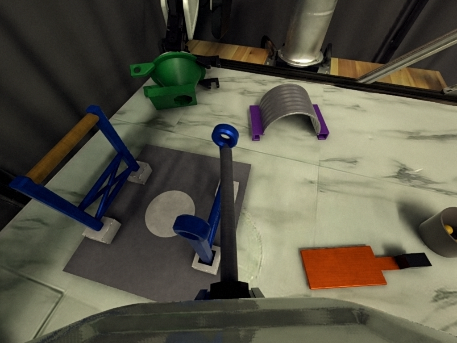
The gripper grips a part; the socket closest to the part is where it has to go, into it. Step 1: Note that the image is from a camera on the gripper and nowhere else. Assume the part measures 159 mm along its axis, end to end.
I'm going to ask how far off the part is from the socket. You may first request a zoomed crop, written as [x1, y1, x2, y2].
[180, 120, 280, 220]
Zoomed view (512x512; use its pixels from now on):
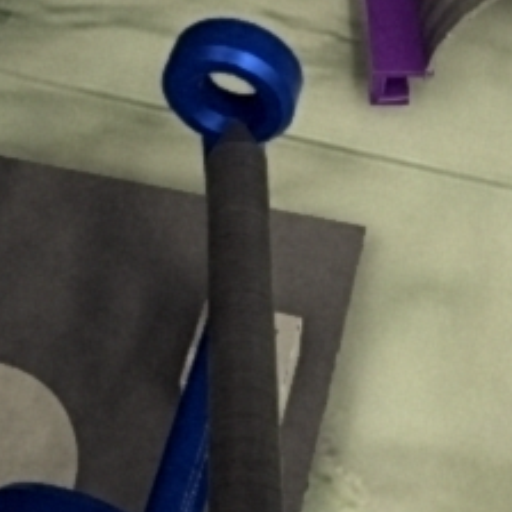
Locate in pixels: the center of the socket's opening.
x=224, y=104
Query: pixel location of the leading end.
x=236, y=127
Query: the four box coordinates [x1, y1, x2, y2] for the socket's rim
[186, 74, 263, 133]
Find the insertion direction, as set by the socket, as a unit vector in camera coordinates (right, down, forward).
[0.25, -0.80, 0.54]
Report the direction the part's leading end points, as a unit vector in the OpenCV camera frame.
[-0.03, -0.81, 0.58]
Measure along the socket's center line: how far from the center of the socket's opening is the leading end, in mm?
2 mm
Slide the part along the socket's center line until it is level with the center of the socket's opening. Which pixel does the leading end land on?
x=238, y=121
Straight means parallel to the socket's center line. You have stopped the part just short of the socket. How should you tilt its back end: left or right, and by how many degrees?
Left, 15°
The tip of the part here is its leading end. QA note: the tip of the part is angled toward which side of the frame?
Left
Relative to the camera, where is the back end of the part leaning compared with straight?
Toward the camera
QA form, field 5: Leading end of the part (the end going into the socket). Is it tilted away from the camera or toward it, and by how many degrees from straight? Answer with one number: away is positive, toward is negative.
6°
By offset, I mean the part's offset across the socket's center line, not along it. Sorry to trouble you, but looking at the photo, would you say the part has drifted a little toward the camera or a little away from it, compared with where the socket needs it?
away
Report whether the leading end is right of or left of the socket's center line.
right
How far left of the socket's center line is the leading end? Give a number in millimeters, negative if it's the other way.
-4
